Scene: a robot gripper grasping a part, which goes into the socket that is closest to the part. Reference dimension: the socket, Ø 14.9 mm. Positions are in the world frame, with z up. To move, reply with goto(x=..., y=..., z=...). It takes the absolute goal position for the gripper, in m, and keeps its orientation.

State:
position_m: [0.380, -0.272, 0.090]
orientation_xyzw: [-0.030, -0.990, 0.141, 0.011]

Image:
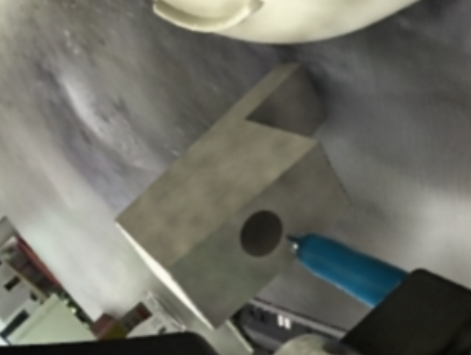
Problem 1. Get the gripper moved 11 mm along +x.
goto(x=0.391, y=-0.272, z=0.090)
